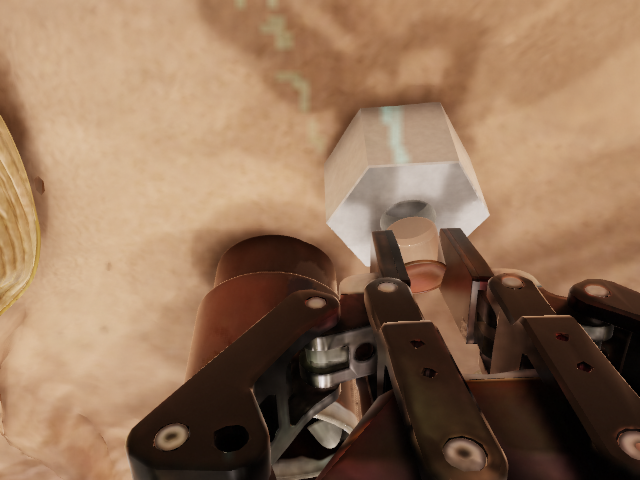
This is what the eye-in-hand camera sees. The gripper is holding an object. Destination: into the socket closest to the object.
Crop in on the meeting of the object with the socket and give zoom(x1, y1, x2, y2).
zoom(360, 180, 470, 290)
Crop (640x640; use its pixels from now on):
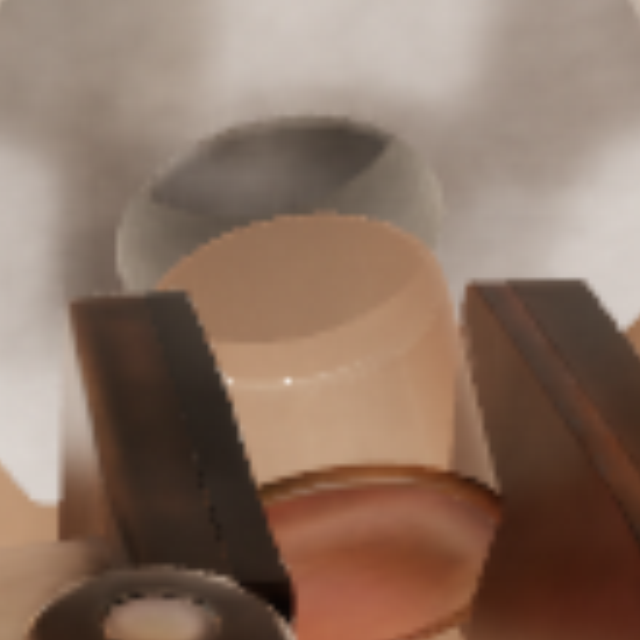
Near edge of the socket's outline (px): (256, 117)
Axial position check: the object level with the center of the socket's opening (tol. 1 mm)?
No
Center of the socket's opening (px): (278, 234)
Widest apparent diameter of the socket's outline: 331 px
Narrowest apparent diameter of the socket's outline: 220 px
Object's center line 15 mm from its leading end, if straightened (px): (328, 492)
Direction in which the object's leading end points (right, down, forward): [-0.04, -0.80, 0.59]
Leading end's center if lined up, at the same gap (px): (291, 301)
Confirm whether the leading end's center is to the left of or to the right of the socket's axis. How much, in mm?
0.0 mm
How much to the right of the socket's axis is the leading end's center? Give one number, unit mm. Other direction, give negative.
0.0
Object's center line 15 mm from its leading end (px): (330, 509)
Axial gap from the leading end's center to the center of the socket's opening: 5.8 mm
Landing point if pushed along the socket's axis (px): (277, 234)
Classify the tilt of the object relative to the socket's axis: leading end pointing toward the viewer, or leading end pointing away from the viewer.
Toward
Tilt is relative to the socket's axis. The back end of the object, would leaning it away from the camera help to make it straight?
No
